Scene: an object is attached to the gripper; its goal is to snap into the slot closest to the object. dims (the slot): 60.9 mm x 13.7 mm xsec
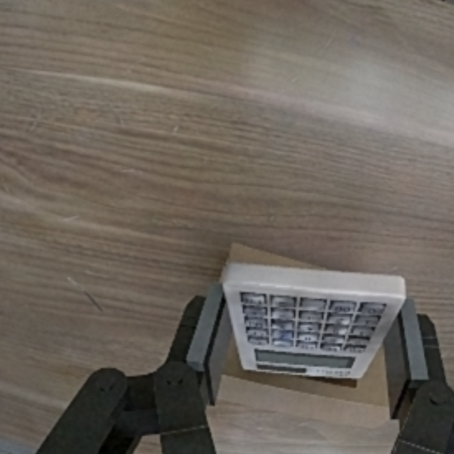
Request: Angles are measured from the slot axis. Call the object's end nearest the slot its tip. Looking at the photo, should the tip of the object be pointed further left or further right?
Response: It should be pointed further left.
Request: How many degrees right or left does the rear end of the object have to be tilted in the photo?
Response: 16° right.
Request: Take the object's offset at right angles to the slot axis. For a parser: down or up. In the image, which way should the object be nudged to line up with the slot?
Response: up
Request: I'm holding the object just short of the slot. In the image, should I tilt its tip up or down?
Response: Down
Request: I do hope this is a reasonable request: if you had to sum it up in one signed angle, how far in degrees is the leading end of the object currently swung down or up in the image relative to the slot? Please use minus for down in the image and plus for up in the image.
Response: +7°
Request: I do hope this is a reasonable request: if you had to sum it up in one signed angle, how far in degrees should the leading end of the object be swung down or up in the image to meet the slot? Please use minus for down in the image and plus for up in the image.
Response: -7°
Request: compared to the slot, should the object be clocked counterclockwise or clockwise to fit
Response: clockwise
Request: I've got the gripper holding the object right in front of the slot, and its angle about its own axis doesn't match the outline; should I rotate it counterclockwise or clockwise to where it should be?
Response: Rotate it 2° clockwise.
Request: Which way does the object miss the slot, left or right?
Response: left
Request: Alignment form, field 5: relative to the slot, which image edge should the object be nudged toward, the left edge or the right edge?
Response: Right edge
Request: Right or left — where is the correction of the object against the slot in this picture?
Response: Right
